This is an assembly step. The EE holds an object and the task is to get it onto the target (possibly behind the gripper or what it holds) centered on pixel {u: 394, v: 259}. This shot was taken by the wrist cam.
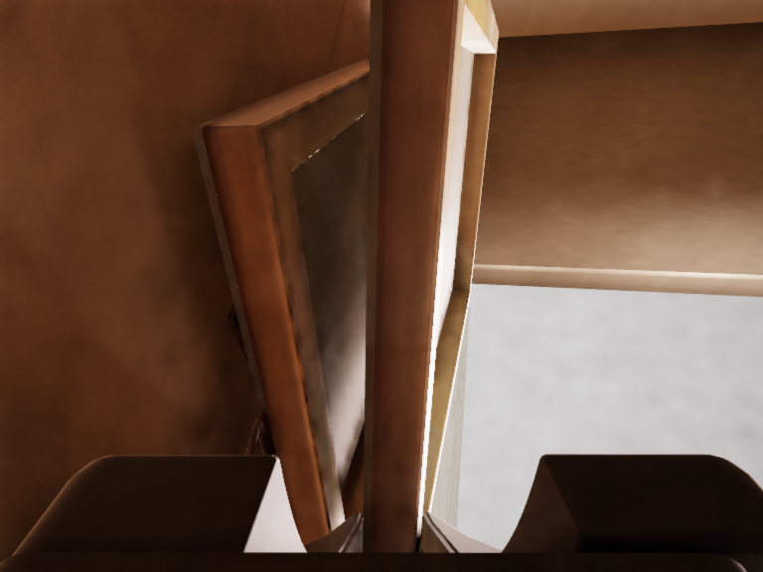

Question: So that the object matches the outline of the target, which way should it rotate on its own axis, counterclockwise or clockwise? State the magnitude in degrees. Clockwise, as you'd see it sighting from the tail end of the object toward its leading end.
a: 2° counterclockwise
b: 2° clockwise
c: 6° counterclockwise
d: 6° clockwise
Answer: c

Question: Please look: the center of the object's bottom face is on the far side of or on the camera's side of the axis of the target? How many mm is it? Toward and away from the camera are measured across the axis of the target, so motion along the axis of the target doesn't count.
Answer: Unclear from this view: somewhere between 19.0 mm to the camera's side and 8.0 mm to the camera's side. A closer look or another angle would help.

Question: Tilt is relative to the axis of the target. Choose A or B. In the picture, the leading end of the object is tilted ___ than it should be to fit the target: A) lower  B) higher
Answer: B

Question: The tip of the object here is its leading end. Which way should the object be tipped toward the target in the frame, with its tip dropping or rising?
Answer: dropping

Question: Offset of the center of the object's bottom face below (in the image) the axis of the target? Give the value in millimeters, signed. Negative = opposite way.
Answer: -6.8

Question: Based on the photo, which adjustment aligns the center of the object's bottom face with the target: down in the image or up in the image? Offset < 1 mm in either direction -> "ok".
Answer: Down

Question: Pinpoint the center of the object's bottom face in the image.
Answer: (434, 245)

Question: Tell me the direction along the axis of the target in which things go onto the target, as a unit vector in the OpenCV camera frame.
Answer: [-0.98, -0.05, 0.21]

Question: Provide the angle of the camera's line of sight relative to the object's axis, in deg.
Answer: 84°

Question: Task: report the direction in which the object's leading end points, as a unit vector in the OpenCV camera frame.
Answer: [-0.97, -0.12, 0.21]

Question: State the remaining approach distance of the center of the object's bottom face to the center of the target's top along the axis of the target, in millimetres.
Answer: 19.3 mm

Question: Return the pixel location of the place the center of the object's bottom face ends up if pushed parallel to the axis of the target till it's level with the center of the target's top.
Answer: (389, 243)

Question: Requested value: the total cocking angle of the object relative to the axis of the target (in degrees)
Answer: 4°
